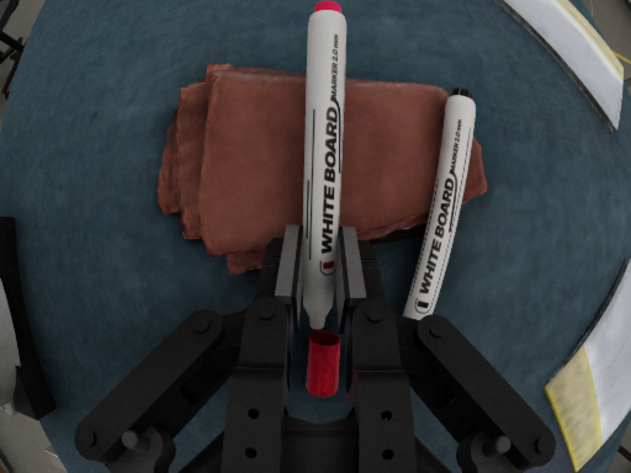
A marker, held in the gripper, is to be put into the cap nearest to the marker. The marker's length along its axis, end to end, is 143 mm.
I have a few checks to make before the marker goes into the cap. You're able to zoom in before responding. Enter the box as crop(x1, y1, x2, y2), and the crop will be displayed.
crop(240, 250, 370, 380)
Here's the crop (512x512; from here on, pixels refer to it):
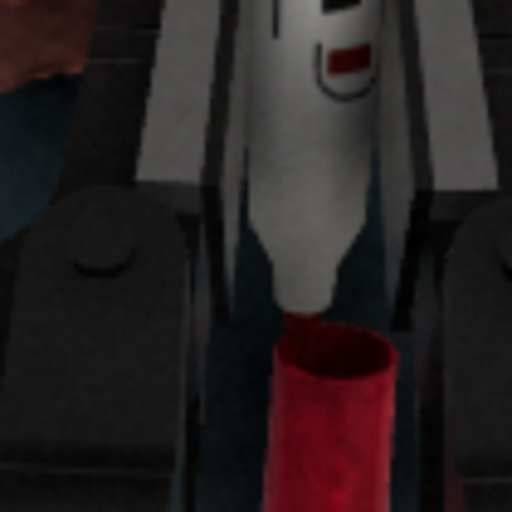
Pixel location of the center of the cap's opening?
x=335, y=351
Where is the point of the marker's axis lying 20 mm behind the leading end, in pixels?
x=307, y=192
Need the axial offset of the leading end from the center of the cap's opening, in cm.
0.30 cm
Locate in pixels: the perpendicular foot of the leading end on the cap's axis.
x=337, y=329
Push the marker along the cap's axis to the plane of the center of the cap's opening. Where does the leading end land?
x=300, y=362
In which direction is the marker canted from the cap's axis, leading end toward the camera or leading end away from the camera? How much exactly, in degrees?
away, 7 degrees
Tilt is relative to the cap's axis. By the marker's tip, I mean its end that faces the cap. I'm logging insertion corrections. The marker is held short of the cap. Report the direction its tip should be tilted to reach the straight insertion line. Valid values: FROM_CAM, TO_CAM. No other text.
TO_CAM
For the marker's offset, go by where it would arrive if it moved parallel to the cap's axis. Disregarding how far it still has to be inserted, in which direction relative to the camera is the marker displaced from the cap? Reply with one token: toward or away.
toward
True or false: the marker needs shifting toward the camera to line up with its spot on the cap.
False
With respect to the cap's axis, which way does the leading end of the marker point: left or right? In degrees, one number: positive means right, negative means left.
0
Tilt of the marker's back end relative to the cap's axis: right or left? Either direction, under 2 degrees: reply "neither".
neither
